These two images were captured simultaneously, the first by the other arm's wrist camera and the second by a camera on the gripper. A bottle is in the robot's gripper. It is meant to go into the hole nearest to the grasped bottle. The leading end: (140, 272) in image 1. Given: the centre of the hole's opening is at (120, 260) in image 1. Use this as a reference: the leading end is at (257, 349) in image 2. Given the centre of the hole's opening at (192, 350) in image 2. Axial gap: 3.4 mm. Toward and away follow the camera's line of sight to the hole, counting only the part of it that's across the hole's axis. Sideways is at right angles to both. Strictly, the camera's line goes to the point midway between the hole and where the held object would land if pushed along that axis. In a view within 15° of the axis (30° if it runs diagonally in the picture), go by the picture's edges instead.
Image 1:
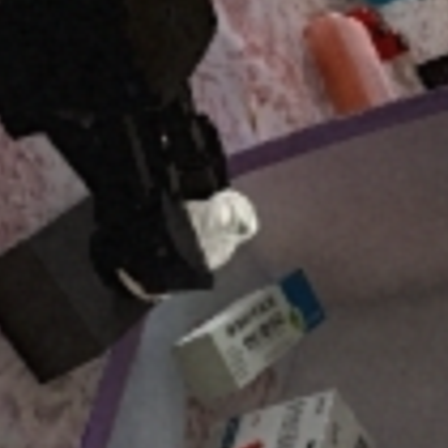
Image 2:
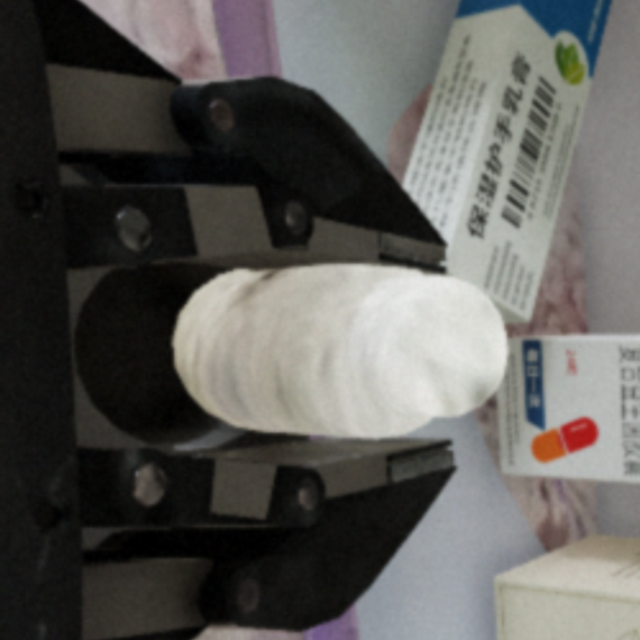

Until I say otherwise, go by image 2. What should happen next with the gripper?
Tilt the bottle's rear end 5° away from the camera, pivoting on its leading end. Shift the bottle 9.5 mm toward the camera. Then guide it straight in.
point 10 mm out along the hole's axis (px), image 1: (138, 251)
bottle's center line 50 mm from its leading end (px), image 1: (229, 217)
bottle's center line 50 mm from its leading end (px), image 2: (433, 347)
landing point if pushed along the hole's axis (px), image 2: (246, 349)
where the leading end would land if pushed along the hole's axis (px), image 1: (134, 275)

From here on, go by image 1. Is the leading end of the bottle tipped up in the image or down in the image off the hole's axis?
down

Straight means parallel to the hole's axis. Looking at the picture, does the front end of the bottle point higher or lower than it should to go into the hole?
lower
